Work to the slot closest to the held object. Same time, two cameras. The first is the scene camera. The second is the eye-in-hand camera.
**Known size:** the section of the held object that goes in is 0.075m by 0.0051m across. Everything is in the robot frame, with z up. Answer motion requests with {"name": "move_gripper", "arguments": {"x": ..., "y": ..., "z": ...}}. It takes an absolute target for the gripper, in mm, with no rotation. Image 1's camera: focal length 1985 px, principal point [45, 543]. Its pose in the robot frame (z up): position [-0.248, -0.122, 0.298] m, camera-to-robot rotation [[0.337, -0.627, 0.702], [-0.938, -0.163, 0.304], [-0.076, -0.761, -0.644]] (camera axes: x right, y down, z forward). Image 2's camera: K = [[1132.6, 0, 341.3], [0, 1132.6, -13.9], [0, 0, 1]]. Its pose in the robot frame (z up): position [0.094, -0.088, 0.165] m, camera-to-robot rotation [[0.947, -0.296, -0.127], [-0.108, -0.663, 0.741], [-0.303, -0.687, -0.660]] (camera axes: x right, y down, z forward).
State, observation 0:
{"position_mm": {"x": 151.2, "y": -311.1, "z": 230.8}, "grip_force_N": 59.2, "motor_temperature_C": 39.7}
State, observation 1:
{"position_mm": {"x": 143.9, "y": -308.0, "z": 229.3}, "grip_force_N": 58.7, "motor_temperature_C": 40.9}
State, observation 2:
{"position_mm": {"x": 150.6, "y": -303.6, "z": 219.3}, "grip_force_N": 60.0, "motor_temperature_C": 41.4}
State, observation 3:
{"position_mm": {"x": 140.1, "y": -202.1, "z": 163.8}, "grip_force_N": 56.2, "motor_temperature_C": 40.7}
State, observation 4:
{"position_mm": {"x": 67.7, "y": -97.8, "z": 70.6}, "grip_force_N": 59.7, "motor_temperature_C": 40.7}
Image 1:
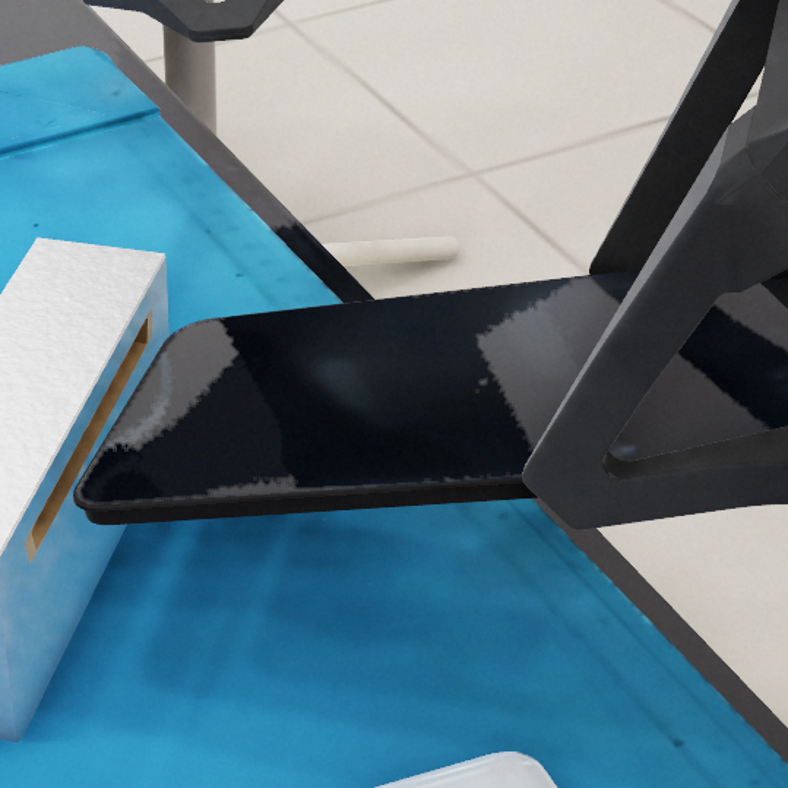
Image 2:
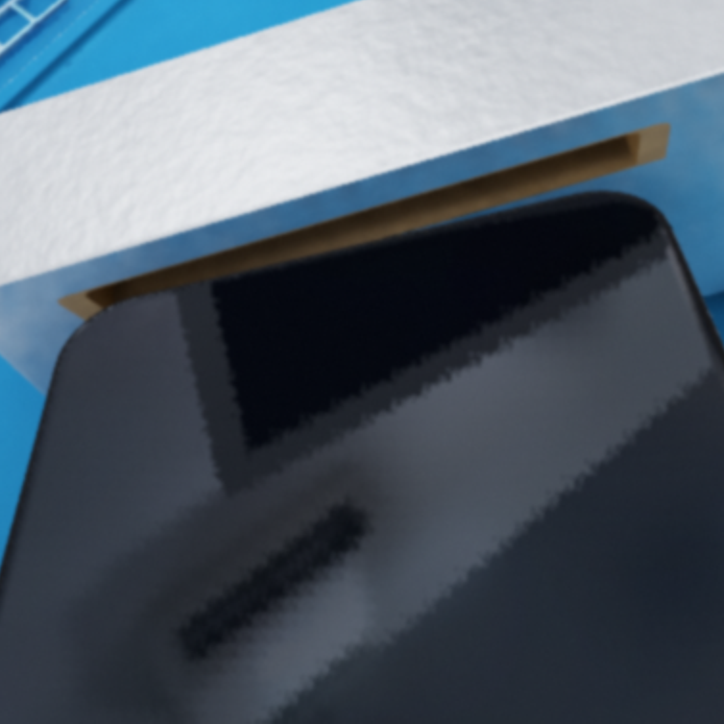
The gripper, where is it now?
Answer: {"x": 67.7, "y": -97.8, "z": 70.6}
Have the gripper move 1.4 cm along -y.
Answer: {"name": "move_gripper", "arguments": {"x": 67.7, "y": -111.8, "z": 70.6}}
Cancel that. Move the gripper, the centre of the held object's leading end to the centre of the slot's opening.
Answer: {"name": "move_gripper", "arguments": {"x": 67.3, "y": -91.1, "z": 66.9}}
